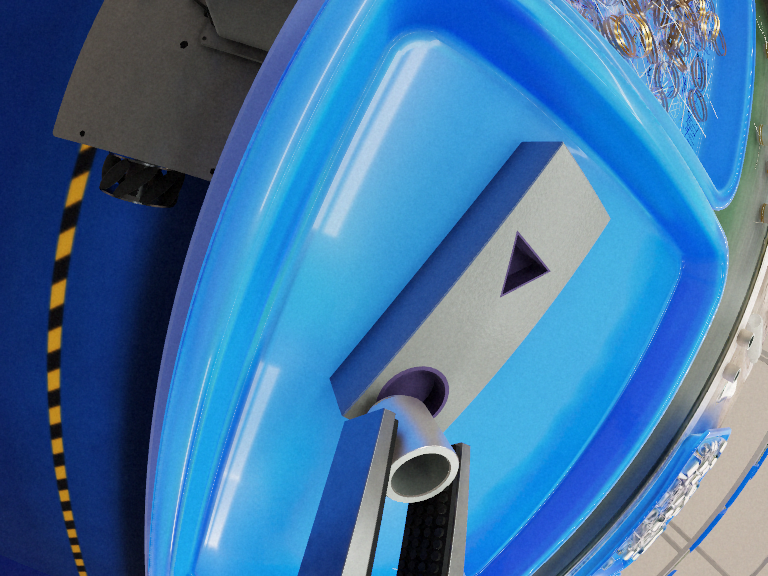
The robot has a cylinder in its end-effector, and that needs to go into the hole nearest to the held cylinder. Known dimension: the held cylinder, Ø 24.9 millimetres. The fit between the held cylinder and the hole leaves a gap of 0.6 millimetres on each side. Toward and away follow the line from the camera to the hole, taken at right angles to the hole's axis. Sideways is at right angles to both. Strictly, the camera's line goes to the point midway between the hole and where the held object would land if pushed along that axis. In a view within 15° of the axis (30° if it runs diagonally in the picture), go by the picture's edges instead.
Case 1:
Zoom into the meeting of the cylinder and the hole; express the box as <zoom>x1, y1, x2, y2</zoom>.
<zoom>300, 340, 470, 510</zoom>
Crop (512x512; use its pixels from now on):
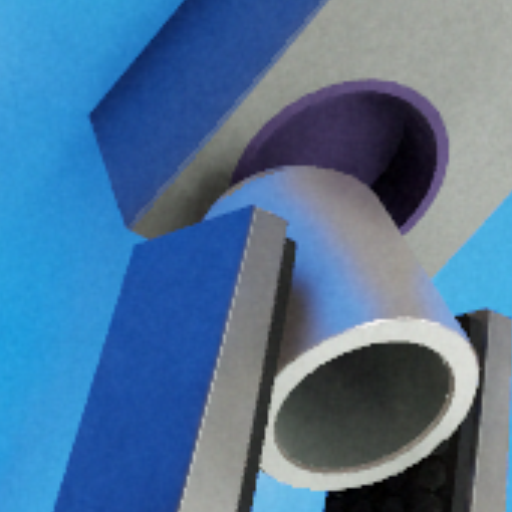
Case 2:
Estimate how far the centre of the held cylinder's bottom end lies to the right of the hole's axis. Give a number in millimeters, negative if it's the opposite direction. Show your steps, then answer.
Leading end at (280, 235), hole at (342, 180)
Gap along the axis ≈ 3.8 mm
Pushed straight in, it lands at (271, 217)
Its miss has a component of 80.1 px to the left
Scale that way ≈ 8.06 px/mm
Offset = 80.1 / 8.06 = 9.9 mm
Answer: -9.9
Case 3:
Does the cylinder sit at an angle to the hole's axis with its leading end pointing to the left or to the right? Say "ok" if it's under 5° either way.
ok
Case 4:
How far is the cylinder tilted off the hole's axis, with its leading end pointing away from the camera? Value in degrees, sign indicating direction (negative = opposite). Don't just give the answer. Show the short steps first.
If it were straight, the cylinder would be seen about 43° from end-on
It's seen about 40° from end-on
Its rear end leans 43 - 40 = 3° nearer to the camera, so its leading end points further from the camera
Answer: 3
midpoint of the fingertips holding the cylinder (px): (324, 309)
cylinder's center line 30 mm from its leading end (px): (362, 404)
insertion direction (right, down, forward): [-0.29, -0.32, 0.90]
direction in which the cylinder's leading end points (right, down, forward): [-0.25, -0.29, 0.92]
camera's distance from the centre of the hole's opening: 14.1 cm
